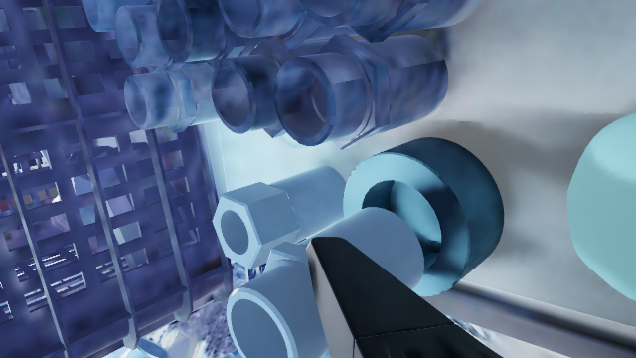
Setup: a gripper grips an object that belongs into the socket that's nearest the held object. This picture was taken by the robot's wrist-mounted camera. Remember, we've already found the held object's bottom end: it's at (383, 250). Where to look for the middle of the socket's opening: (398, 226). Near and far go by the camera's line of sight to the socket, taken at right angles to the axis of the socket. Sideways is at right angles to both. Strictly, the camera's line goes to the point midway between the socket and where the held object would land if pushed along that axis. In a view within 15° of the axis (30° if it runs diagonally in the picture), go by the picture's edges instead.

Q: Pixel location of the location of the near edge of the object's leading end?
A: (415, 231)

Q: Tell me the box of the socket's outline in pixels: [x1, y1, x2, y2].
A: [361, 180, 441, 271]

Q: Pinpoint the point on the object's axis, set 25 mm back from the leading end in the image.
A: (336, 283)

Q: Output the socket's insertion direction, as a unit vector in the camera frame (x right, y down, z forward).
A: [0.71, -0.27, 0.65]

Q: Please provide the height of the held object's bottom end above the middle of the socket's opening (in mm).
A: 12.0

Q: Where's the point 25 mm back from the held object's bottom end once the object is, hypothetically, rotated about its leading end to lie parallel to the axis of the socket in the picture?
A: (331, 282)

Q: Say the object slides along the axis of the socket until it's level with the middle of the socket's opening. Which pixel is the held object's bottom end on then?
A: (404, 237)

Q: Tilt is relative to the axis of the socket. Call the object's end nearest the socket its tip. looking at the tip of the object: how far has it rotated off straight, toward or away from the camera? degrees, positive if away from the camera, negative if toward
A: +3.6°

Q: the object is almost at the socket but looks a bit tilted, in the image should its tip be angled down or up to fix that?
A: its tip should be angled down.

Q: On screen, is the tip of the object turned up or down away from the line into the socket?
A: up
